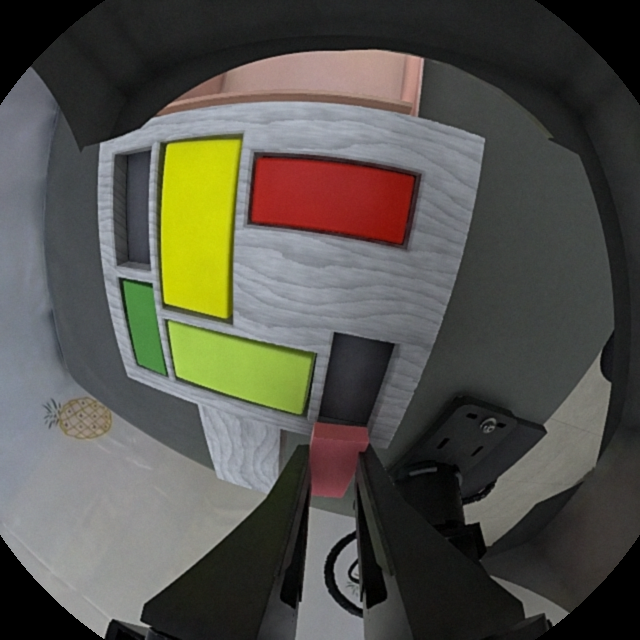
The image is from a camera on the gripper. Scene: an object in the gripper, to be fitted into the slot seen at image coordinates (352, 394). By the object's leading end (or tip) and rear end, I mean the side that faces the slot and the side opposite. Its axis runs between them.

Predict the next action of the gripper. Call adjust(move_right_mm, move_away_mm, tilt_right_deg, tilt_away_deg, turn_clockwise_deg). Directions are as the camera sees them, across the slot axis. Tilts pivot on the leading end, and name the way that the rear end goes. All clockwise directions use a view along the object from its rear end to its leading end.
adjust(5.0, -30.0, -7, 1, -1)
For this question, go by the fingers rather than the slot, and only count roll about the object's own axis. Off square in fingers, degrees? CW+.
+10°
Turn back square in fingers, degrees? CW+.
-10°
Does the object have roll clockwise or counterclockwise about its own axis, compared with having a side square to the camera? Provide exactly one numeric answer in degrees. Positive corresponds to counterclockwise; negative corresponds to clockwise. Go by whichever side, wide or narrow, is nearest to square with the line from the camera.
-10
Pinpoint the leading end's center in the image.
(330, 458)
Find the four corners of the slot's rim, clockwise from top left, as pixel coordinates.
(331, 331), (402, 344), (367, 439), (314, 429)
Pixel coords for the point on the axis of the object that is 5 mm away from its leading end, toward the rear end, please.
(330, 468)
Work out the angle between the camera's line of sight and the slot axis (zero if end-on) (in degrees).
41 deg
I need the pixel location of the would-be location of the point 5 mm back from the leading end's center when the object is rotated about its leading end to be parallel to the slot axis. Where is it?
(328, 468)
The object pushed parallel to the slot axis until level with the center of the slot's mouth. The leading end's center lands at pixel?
(332, 444)
